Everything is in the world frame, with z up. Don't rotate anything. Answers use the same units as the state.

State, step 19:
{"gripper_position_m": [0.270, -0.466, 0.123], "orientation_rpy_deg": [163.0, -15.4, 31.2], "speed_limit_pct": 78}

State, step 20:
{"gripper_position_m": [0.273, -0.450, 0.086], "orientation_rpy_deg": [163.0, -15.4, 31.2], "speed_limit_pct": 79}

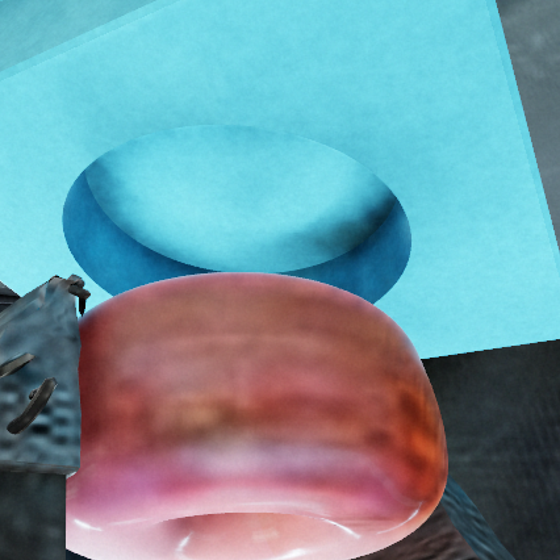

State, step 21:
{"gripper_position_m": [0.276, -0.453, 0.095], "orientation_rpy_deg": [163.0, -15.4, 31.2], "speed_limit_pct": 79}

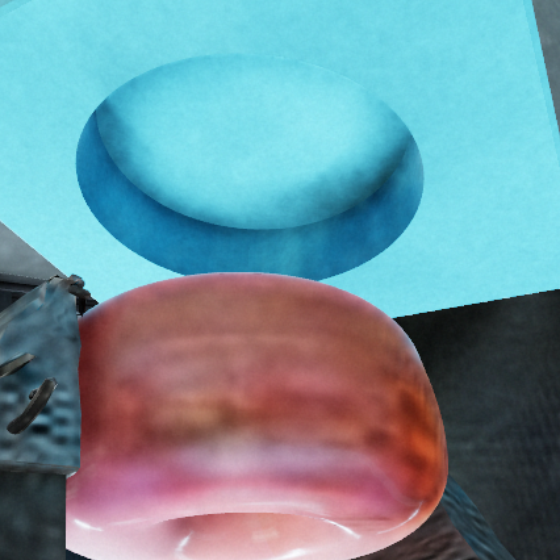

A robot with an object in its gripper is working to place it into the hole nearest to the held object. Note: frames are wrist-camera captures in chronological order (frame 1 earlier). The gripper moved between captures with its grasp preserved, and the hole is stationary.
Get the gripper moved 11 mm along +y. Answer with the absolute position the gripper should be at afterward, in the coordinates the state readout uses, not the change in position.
[0.276, -0.442, 0.095]

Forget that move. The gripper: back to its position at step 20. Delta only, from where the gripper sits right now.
[-0.003, 0.003, -0.009]
